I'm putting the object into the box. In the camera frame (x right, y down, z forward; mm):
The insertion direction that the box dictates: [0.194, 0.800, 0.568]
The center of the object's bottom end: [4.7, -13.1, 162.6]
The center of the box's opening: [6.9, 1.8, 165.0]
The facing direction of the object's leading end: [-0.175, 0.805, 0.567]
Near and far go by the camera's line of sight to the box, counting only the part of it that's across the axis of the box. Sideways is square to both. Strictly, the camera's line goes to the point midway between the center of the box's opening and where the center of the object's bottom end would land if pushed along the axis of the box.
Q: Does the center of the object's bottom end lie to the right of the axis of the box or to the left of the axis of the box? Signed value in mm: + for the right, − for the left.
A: 1
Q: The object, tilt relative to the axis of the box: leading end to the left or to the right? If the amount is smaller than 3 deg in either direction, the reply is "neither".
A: Left
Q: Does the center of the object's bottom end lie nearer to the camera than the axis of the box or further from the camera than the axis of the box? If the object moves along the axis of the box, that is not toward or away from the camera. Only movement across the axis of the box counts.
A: Further
